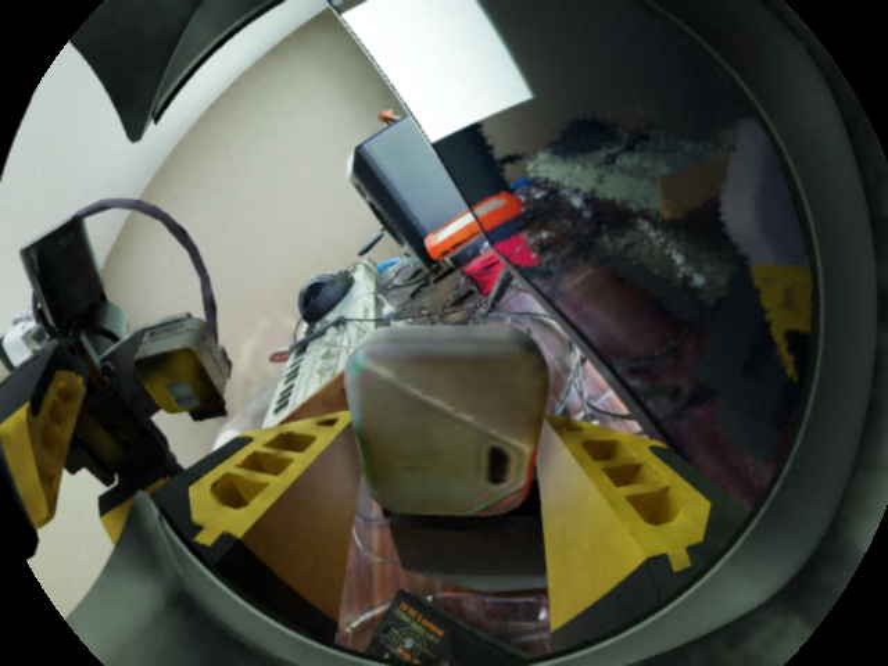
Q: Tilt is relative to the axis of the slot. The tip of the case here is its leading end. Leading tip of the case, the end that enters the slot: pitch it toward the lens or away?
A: Away
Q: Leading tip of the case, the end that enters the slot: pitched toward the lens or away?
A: Toward the lens
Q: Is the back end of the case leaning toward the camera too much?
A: No
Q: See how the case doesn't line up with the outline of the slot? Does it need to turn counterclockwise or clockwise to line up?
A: clockwise
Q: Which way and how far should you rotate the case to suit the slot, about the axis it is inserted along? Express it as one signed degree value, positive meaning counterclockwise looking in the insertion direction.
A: -3°
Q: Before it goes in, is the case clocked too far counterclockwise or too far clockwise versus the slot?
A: counterclockwise
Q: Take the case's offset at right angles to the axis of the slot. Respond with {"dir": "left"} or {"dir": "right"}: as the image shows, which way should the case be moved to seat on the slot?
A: {"dir": "right"}
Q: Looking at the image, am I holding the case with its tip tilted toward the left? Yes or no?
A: No
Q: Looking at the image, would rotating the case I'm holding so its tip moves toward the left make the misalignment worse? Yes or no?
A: No
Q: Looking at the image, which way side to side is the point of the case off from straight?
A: Right
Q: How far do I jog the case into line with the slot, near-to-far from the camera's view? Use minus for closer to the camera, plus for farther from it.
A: +12.1 mm
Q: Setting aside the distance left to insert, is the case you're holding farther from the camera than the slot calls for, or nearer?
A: Nearer
